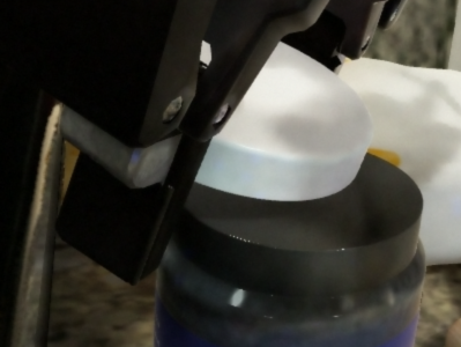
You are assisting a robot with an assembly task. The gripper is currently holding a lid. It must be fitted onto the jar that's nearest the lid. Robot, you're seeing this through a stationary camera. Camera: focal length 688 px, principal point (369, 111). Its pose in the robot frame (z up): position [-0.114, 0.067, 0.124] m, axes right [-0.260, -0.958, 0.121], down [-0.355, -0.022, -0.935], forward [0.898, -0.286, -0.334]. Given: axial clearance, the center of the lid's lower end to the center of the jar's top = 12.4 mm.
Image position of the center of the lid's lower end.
(231, 116)

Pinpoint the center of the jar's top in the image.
(301, 183)

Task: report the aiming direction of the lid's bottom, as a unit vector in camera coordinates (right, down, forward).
[-0.39, 0.84, 0.38]

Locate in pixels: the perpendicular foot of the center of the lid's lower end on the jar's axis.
(306, 134)

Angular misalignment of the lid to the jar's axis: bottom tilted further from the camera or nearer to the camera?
Further

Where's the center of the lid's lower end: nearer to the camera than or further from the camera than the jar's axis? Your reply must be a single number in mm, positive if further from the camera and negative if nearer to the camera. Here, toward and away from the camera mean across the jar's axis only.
8.5

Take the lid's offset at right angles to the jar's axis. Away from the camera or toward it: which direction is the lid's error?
Away from the camera.

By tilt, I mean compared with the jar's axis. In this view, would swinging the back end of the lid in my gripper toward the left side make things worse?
No

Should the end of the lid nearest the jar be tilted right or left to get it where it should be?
right

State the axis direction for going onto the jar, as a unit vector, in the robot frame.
[0.00, 0.00, -1.00]

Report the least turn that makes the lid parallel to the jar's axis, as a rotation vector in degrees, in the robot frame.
[-14, 8, 0]

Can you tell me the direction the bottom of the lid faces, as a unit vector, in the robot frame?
[0.14, 0.25, -0.96]

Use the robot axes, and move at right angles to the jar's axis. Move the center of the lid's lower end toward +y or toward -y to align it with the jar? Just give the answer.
-y

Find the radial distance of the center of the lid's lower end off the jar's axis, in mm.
19.6 mm
